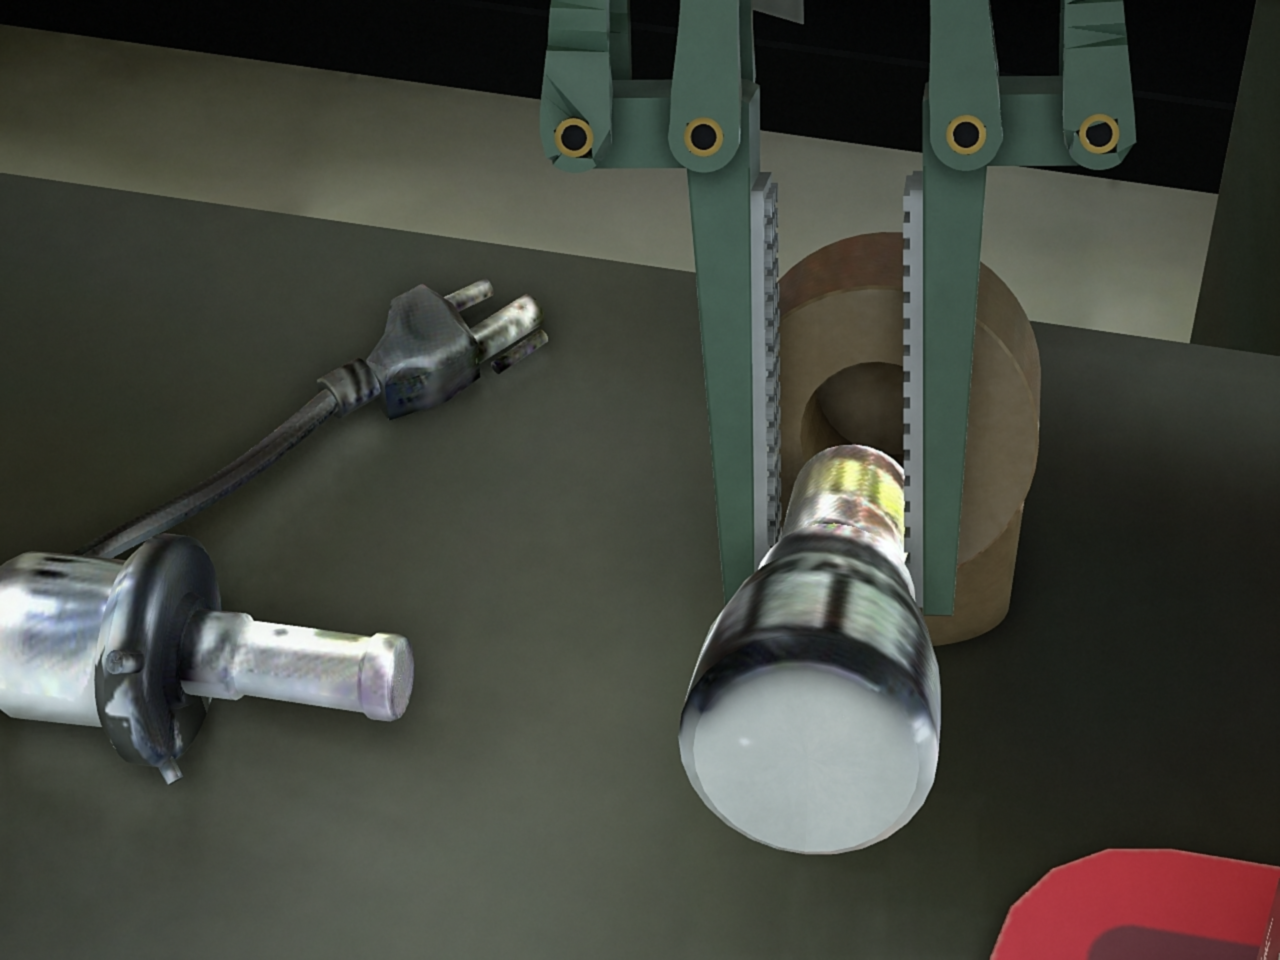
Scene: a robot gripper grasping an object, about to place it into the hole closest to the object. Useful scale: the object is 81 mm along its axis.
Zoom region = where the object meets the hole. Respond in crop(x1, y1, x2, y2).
crop(580, 270, 1110, 800)
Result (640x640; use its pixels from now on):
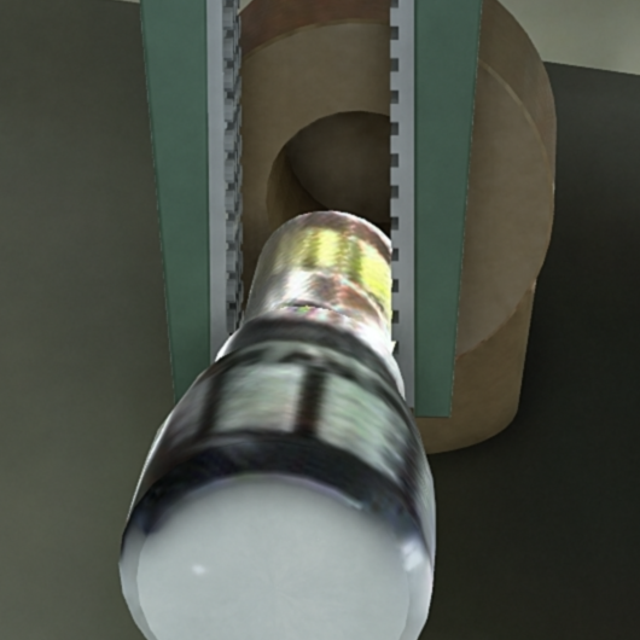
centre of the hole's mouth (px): [361, 204]
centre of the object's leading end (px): [330, 277]
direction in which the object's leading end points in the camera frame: [0.15, -0.45, 0.88]
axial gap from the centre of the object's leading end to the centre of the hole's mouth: 9.7 mm
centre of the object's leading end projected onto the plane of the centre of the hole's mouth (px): [334, 255]
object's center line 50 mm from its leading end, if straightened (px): [303, 408]
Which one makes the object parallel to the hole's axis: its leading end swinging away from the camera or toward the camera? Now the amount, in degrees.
away, 8 degrees
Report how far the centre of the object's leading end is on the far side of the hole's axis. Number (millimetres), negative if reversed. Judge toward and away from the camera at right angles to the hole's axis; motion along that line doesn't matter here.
8.1
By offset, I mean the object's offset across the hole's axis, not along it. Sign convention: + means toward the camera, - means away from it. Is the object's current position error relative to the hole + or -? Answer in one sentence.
The error is -.
